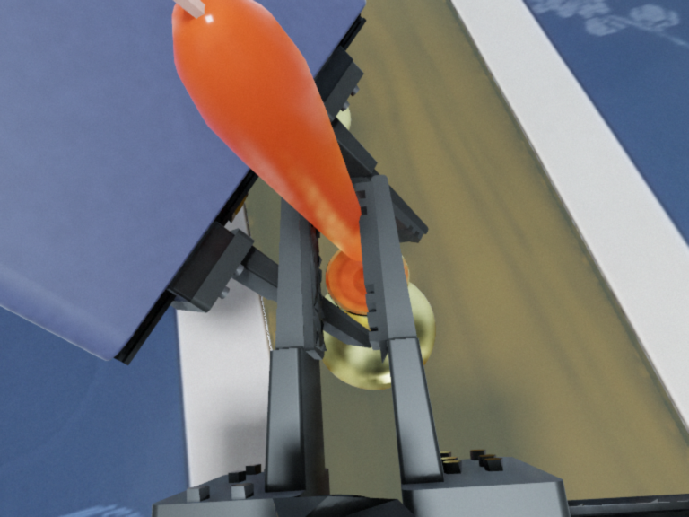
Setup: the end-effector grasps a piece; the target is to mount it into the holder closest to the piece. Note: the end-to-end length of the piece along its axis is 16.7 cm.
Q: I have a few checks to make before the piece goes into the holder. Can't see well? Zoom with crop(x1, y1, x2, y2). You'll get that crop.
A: crop(260, 130, 470, 340)
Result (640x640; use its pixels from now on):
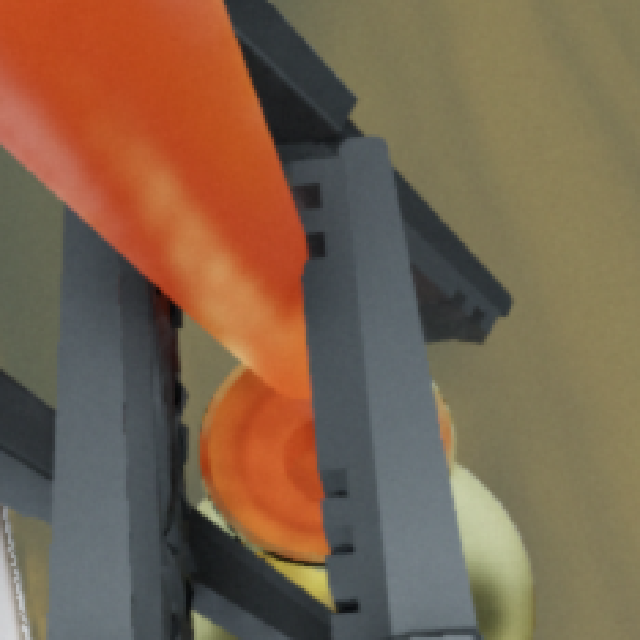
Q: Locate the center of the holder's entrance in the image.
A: [324, 442]
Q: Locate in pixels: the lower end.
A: [301, 357]
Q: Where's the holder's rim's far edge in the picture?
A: [309, 344]
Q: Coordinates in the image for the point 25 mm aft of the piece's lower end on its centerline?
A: [288, 338]
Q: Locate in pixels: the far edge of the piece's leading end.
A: [294, 316]
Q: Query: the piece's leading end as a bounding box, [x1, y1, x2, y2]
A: [259, 315, 343, 399]
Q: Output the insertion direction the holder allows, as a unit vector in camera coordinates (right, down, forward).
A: [0.10, 0.45, 0.89]
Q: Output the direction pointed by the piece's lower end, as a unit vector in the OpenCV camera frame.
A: [0.09, 0.06, 0.99]
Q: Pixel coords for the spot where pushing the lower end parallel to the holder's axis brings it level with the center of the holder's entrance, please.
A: [303, 372]
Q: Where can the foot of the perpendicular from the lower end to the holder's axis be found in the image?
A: [322, 428]
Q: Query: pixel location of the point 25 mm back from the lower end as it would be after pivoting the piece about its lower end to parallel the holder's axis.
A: [285, 260]
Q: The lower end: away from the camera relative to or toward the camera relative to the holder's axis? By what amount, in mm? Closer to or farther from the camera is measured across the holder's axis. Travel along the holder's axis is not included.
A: away, 11.1 mm
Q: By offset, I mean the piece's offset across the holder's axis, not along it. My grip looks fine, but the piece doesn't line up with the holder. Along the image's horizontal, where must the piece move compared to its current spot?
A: To the right of it.
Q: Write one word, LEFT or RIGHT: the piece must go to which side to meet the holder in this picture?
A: RIGHT
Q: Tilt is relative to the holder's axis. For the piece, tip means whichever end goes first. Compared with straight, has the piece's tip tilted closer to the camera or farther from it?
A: Farther from the camera.
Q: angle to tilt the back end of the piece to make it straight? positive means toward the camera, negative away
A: -23°
